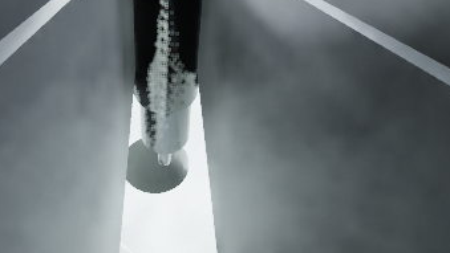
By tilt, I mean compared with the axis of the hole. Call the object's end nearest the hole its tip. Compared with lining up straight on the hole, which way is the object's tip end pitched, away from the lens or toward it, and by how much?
Away from the lens, 2°

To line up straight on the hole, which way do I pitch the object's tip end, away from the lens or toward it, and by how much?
Toward the lens, 2°

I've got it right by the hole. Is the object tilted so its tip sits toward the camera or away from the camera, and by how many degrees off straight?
Tip away from the camera, 2°

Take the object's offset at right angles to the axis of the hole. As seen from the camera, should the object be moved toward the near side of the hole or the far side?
far

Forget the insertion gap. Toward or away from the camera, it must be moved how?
Away from the camera

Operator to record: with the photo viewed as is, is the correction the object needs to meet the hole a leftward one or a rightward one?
Leftward

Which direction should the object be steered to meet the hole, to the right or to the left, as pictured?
It should be steered to the left.
